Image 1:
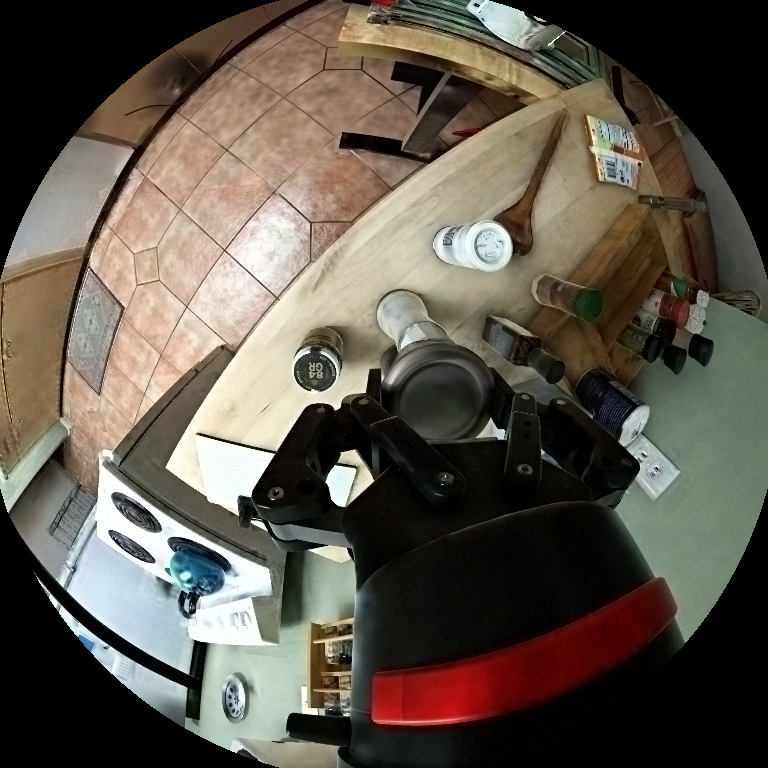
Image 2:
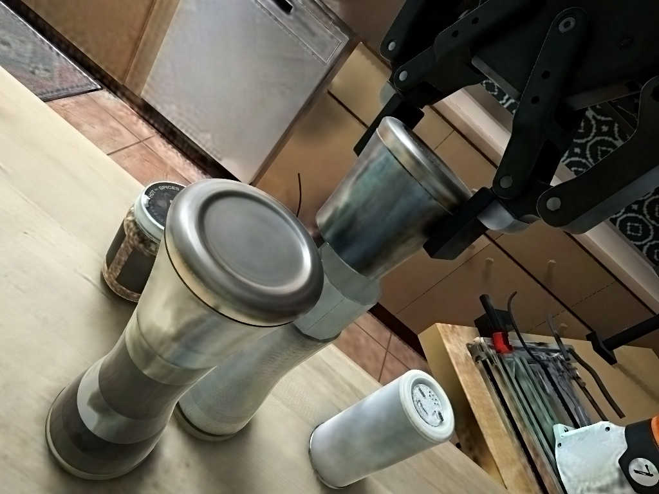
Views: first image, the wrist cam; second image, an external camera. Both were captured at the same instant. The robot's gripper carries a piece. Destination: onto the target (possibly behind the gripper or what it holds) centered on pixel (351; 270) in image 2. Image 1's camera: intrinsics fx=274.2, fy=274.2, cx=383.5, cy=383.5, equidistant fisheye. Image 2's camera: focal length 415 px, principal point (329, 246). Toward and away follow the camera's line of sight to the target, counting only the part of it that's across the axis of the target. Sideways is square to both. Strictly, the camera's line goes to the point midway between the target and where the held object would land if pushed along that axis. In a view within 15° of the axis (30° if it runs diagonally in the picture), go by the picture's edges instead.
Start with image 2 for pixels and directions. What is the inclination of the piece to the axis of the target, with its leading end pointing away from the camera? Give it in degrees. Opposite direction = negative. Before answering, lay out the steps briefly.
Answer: If it were straight, the piece would be seen about 59° from end-on
It's seen about 70° from end-on
Its rear end leans 70 - 59 = 11° farther from the camera, so its leading end points closer to the camera
Answer: -11
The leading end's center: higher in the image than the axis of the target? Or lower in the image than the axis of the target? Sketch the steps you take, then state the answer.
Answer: Leading end at (349, 244), target at (351, 270)
Gap along the axis ≈ 8.2 mm
Pushed straight on, it lands at (340, 253)
Its miss has a component of 20.5 px up in the image
Scale that way ≈ 1.87 px/mm
Offset = 20.5 / 1.87 = 11.0 mm
Answer: higher
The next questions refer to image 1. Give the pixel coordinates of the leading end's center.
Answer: (424, 372)
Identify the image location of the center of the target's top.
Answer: (436, 363)
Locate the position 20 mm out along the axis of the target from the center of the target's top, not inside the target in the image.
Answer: (443, 375)
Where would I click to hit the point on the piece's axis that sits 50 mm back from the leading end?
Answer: (436, 397)
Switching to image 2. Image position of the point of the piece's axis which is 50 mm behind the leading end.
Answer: (420, 177)
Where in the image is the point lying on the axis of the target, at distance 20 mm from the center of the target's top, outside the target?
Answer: (376, 248)
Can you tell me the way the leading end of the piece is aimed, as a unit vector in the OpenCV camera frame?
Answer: [-0.66, 0.64, 0.38]
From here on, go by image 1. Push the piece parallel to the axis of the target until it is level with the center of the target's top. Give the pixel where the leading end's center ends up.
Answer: (421, 367)
